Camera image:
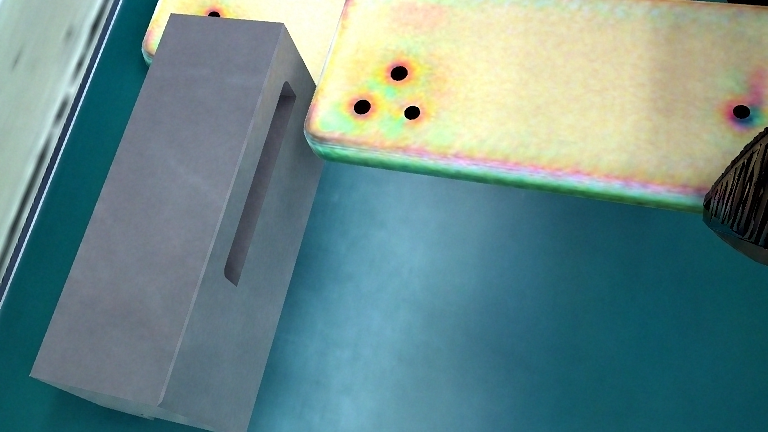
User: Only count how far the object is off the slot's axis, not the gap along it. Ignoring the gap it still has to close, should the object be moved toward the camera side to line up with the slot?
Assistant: Yes
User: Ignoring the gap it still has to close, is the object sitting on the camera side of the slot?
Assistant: No
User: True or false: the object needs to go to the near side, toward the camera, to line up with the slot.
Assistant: True
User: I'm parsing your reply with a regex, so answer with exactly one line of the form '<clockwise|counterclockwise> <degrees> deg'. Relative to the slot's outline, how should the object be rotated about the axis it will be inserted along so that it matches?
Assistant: counterclockwise 2 deg
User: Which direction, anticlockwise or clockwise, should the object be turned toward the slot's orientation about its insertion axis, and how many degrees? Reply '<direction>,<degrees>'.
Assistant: anticlockwise,2
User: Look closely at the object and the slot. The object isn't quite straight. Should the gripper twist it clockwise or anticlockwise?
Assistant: anticlockwise
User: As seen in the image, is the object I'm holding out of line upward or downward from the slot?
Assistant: upward
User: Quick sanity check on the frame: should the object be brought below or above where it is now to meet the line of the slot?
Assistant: Below
